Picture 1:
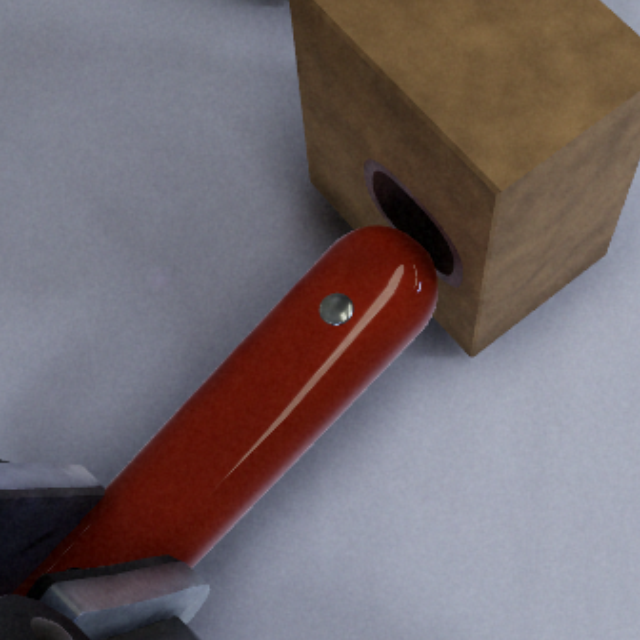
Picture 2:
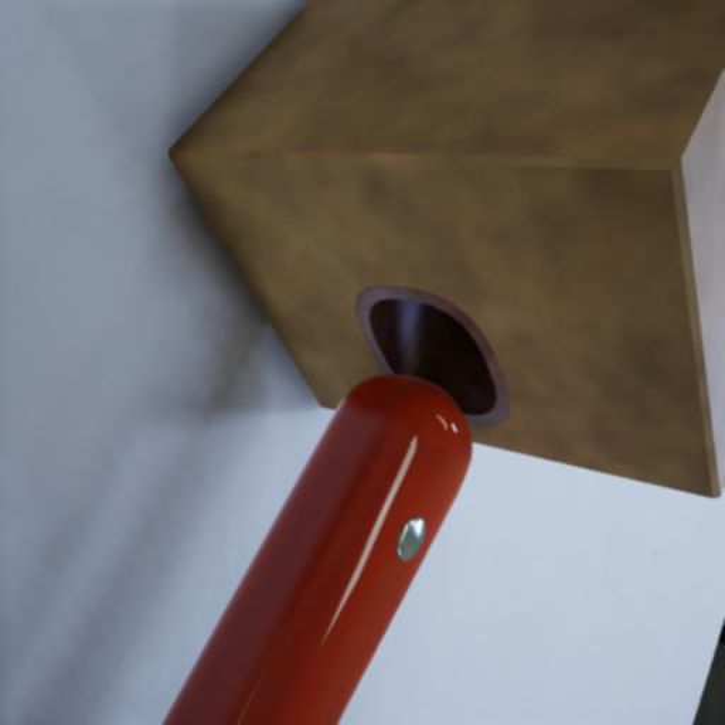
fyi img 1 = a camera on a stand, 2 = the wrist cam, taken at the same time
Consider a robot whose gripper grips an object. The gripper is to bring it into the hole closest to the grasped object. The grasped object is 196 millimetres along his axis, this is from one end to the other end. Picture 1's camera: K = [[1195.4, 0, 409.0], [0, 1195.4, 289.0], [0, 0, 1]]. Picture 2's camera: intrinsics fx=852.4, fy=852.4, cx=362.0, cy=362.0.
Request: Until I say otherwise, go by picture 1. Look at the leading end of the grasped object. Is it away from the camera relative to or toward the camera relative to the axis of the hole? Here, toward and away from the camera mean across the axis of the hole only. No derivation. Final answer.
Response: Toward
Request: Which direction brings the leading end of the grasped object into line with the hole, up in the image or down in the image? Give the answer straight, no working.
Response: Up
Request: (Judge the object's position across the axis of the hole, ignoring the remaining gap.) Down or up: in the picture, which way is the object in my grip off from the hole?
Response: down
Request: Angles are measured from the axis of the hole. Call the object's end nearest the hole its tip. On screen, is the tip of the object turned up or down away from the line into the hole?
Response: up
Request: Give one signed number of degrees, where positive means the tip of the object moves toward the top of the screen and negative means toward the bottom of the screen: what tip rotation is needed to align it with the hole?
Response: -10
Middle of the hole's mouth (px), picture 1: (412, 223)
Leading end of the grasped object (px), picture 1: (417, 245)
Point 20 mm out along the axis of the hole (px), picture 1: (305, 300)
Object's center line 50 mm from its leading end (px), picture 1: (177, 499)
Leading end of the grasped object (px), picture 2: (432, 389)
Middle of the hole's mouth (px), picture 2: (432, 360)
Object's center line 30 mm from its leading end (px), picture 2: (300, 631)
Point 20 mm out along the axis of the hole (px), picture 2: (346, 506)
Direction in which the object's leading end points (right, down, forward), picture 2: [0.48, -0.82, 0.32]
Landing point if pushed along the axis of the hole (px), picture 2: (439, 378)
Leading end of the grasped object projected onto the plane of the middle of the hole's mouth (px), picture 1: (426, 239)
